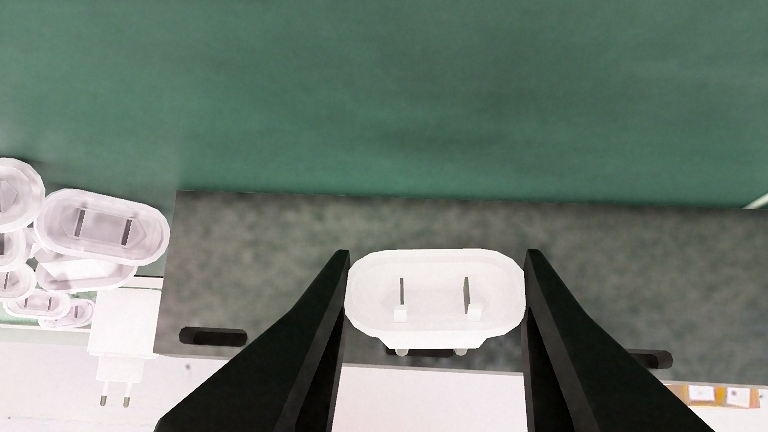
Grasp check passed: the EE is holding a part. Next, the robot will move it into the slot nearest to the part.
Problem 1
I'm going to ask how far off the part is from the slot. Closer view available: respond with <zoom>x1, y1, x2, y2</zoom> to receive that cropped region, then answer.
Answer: <zoom>290, 200, 500, 410</zoom>
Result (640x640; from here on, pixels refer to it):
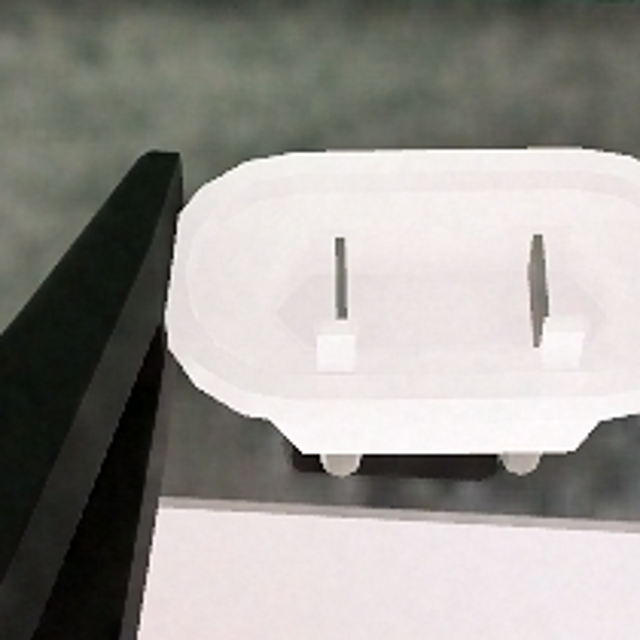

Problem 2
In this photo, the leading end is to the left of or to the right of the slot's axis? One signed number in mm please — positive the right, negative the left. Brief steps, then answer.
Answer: Leading end at (430, 463), slot at (391, 448)
Gap along the axis ≈ 13.5 mm
Pushed straight in, it lands at (430, 474)
Its miss has a component of 38.3 px to the right
Scale that way ≈ 9.49 px/mm
Offset = 38.3 / 9.49 = 4.0 mm
So: 4.0

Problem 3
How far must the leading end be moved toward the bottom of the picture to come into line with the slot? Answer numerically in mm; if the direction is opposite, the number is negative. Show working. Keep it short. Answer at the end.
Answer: Leading end at (430, 463), slot at (391, 448)
Gap along the axis ≈ 13.5 mm
Pushed straight in, it lands at (430, 474)
Its miss has a component of 25.6 px toward the bottom of the picture
Scale that way ≈ 9.63 px/mm
Offset = 25.6 / 9.63 = 2.7 mm
So: -2.7

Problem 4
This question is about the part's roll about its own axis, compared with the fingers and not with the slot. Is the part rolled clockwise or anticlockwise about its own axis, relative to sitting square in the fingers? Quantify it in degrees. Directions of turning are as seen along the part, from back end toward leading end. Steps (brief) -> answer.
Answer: Across its leading end, its midline runs from (324, 464) to (535, 461)
Square in the fingers, that would run from (324, 456) to (536, 469)
So it's rolled about 4° anticlockwise
So: anticlockwise, 4°

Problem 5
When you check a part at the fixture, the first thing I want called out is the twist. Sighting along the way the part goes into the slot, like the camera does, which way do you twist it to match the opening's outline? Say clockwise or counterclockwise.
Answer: clockwise

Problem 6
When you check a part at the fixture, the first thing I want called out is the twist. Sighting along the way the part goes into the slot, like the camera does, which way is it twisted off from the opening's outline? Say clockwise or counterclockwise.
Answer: counterclockwise

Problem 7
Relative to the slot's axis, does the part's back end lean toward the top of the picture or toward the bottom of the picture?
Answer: up

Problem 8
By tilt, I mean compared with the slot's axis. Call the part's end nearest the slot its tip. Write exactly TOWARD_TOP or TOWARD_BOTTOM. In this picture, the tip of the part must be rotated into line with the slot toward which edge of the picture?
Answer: TOWARD_TOP

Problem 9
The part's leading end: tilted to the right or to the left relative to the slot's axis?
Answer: left

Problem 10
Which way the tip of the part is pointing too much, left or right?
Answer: It points too much to the left.

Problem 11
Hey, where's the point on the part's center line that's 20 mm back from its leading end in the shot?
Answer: (436, 372)

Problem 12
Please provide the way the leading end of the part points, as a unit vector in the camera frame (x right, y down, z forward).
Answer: [0.03, 0.58, 0.82]

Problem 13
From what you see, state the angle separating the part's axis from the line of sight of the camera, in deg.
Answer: 24°

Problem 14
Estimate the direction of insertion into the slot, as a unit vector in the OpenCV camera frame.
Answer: [0.07, 0.28, 0.96]

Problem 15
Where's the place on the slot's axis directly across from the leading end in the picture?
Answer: (388, 436)
